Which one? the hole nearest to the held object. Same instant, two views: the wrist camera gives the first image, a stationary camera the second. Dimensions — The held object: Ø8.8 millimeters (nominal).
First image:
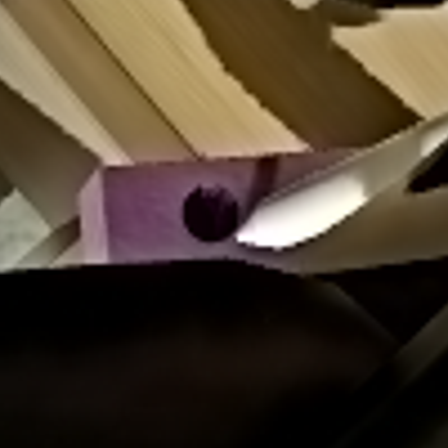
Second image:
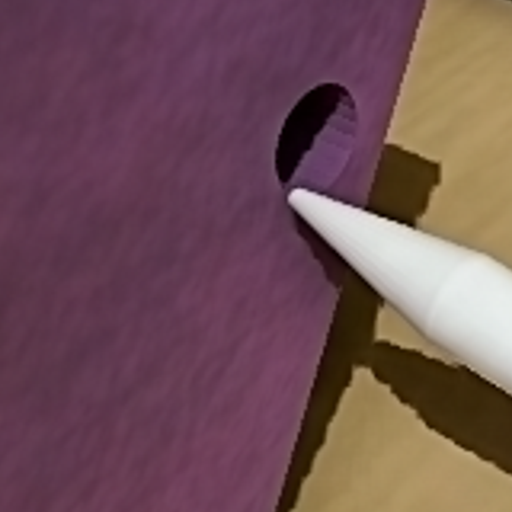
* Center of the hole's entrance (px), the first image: (211, 213)
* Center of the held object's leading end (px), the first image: (239, 237)
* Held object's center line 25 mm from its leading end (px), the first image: (297, 212)
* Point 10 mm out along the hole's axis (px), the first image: (222, 207)
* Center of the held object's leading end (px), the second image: (292, 194)
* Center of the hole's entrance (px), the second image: (317, 141)
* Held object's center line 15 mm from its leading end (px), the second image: (440, 287)
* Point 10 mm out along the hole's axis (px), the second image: (417, 183)
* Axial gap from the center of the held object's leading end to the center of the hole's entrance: 2 mm
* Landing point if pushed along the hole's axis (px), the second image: (268, 184)
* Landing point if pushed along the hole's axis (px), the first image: (236, 238)

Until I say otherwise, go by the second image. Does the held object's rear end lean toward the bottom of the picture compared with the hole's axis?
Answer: Yes

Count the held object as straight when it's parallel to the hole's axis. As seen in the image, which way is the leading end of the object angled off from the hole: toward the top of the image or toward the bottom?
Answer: top

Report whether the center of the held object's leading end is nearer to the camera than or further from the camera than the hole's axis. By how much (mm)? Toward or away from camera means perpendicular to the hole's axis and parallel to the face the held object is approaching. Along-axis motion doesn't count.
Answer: 4 mm nearer

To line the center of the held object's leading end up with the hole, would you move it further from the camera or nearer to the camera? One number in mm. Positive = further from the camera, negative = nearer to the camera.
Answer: 4

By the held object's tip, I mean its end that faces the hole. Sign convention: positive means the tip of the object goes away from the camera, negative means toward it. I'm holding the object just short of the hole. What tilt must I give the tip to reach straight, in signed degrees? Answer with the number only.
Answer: 4.8

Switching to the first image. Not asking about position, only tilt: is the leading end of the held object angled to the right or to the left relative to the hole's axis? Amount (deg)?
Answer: 9.2° left

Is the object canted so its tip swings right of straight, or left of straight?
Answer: Left

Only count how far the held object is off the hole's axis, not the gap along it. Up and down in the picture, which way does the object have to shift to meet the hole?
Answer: Up

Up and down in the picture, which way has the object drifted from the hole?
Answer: Down
